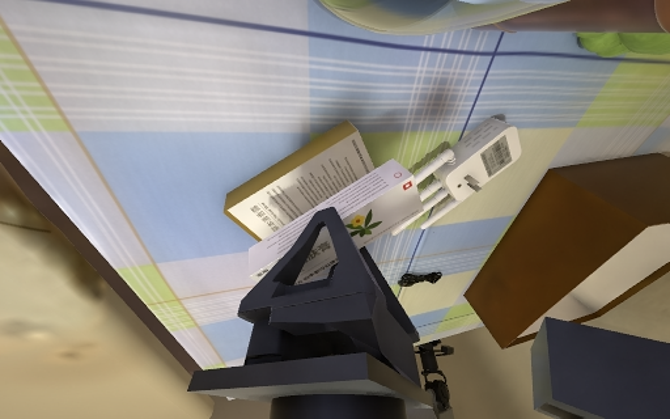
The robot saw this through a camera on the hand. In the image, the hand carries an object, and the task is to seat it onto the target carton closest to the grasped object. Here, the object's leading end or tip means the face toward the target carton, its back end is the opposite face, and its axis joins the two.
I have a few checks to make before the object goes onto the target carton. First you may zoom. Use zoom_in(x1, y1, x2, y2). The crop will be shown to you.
zoom_in(120, 0, 480, 360)
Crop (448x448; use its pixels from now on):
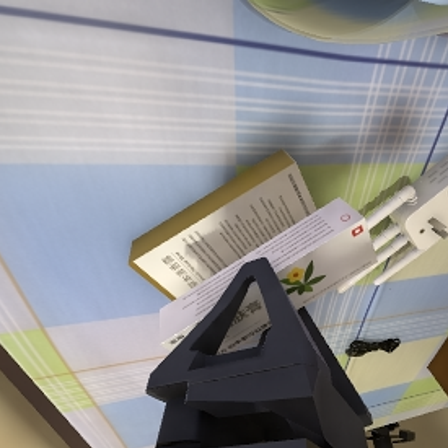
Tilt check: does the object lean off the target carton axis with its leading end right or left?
left
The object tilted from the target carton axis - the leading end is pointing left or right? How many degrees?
left, 3 degrees
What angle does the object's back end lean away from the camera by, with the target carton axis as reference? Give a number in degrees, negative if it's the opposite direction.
-1
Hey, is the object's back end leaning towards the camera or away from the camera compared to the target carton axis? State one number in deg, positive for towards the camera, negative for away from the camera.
+1
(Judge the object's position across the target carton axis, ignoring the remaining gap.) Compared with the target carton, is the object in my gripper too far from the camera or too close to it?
It's too close to the camera.
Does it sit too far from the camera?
No.
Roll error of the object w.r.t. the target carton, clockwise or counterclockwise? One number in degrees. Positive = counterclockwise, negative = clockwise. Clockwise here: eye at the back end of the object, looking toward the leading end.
0
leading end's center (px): (260, 272)
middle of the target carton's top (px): (230, 243)
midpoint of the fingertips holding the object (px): (271, 279)
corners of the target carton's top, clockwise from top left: (126, 264), (296, 161), (323, 224), (179, 307)
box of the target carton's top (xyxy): [126, 161, 323, 307]
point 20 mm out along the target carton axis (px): (235, 258)
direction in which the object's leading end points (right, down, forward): [-0.30, -0.57, 0.77]
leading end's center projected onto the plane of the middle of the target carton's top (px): (245, 231)
